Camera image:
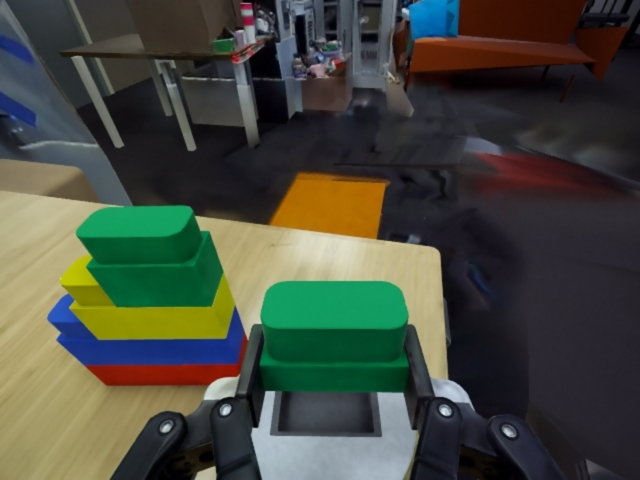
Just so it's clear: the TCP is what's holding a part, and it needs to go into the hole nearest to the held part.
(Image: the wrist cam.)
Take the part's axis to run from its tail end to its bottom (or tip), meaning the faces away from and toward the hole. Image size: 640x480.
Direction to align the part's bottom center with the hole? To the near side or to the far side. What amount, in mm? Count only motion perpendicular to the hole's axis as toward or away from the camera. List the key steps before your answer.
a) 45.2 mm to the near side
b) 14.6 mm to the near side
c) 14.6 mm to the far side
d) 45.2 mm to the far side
Bottom at (333, 361), hole at (325, 405)
Gap along the axis ≈ 92.6 mm
Pushed straight in, it lands at (334, 428)
Its miss has a component of 22.7 px to the near side
Scale that way ≈ 1.55 px/mm
Offset = 22.7 / 1.55 = 14.6 mm
=> c
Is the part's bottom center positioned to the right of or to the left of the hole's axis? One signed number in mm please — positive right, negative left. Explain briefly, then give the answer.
Bottom at (333, 361), hole at (325, 405)
Gap along the axis ≈ 92.6 mm
Pushed straight in, it lands at (334, 428)
Its miss has a component of 7.9 px right
Scale that way ≈ 1.43 px/mm
Offset = 7.9 / 1.43 = 5.5 mm
=> 5.5
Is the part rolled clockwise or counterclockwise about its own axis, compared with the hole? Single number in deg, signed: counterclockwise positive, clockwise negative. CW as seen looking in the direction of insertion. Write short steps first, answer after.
Across its bottom, its midline runs from (269, 361) to (399, 362)
Matched to the hole, that would run from (269, 361) to (399, 362)
So it's rolled about 0°
=> 0
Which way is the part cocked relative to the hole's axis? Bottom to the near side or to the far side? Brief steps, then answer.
If it were straight, the part would be seen about 27° from end-on
It's seen about 36° from end-on
Its tail end leans 36 - 27 = 9° to the far side, so its bottom points to the near side
=> Near side
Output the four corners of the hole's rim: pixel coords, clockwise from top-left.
(283, 381), (369, 382), (374, 432), (277, 431)
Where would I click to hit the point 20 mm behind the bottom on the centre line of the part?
(333, 333)
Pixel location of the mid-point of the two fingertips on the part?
(333, 333)
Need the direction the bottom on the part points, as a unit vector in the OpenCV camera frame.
[0.03, 0.84, 0.54]
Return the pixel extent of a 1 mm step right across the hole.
1.4
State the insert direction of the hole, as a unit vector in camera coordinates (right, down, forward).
[0.03, 0.75, 0.66]
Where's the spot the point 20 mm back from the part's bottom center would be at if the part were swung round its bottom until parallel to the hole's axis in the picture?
(333, 339)
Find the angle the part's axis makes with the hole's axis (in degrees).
9 degrees
